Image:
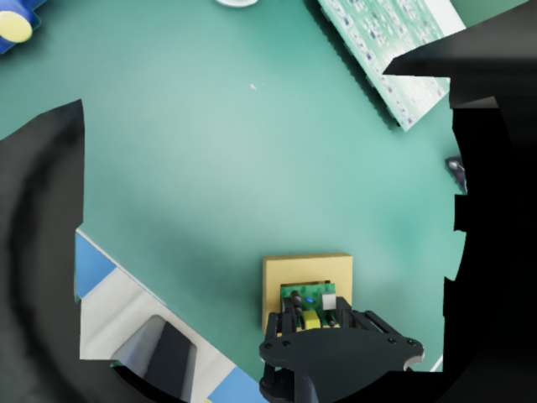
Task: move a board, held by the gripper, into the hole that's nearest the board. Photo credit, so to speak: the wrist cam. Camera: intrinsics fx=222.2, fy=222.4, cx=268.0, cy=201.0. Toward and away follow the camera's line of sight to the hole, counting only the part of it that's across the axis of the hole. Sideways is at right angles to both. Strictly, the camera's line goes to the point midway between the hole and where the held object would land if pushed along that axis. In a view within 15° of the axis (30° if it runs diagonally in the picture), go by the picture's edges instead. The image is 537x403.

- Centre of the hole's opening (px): (305, 301)
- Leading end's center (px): (308, 305)
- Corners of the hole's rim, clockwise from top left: (280, 284), (330, 280), (329, 318), (279, 324)
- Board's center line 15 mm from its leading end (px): (312, 313)
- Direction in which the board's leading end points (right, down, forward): [-0.02, 0.02, 1.00]
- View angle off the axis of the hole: 34°
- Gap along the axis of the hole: 7.5 mm
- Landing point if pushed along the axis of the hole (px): (305, 301)
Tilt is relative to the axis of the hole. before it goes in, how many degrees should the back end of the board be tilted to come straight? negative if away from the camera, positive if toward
-9°
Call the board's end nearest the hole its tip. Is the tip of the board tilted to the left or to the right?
The tip is tilted to the right.
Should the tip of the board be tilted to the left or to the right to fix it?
The tip should be tilted to the left.
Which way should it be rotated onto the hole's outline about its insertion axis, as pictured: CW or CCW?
CW
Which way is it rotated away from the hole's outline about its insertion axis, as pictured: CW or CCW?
CCW
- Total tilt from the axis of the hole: 12°
